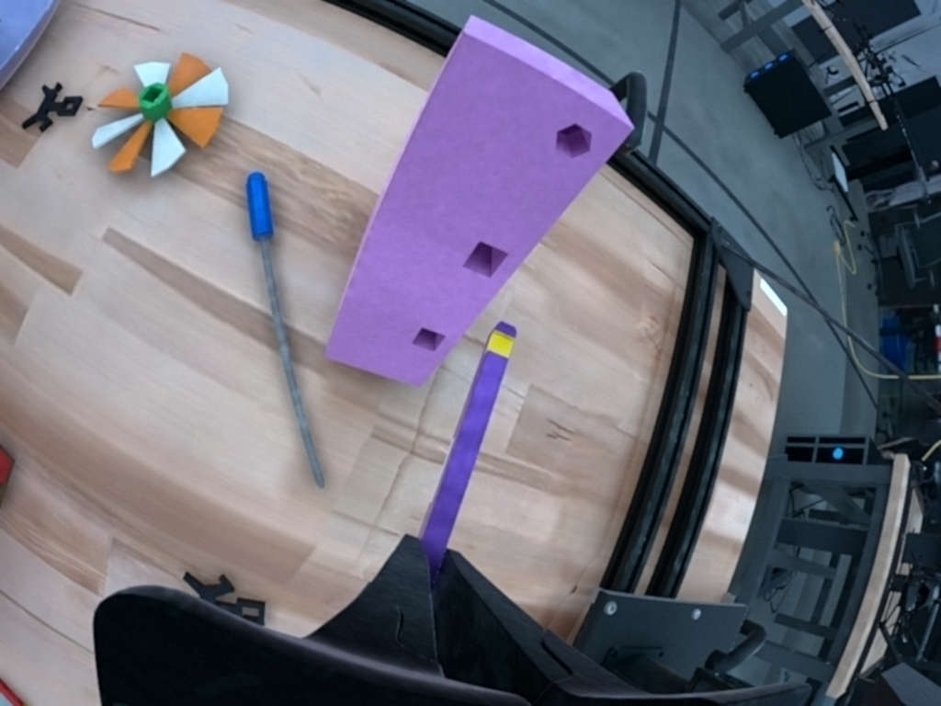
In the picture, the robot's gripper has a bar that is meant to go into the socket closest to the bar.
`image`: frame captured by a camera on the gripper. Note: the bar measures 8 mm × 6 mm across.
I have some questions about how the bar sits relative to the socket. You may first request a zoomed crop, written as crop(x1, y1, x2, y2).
crop(400, 200, 660, 460)
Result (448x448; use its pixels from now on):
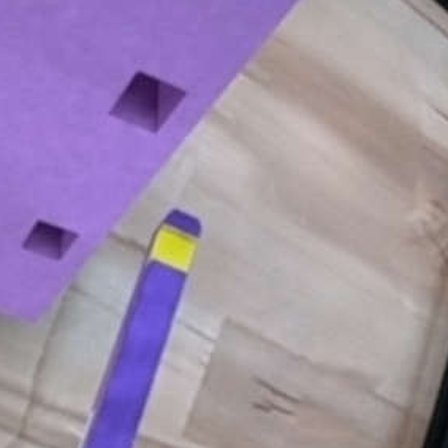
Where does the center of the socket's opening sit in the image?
(147, 103)
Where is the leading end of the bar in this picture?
(180, 220)
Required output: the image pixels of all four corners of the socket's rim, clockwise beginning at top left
(137, 69), (188, 91), (156, 134), (107, 114)
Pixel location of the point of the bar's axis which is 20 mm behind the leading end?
(143, 332)
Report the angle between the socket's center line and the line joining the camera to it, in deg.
42
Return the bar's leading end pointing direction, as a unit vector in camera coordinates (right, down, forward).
[0.31, -0.85, 0.43]
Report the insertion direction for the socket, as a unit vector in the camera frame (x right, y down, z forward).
[0.06, -0.81, 0.58]
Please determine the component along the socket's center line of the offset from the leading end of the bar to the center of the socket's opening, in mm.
26.7
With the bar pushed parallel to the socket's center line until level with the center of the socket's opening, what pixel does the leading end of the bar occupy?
(181, 108)
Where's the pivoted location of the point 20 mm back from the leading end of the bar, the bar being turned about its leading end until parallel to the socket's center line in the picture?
(178, 328)
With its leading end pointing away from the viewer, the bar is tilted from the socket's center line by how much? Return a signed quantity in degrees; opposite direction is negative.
-9
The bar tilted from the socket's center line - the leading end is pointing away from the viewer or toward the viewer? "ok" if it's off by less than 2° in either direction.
Toward
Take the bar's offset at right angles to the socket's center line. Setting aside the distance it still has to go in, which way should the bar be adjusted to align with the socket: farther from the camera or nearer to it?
Nearer
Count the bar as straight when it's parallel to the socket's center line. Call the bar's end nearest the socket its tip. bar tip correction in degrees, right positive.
-15
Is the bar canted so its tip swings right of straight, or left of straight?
Right
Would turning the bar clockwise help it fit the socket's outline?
Yes.
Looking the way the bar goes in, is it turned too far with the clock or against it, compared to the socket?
Against it
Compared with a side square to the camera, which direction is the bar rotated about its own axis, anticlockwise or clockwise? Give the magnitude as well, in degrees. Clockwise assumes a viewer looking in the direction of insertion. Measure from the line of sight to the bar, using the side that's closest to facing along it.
10° clockwise
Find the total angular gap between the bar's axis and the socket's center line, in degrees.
17
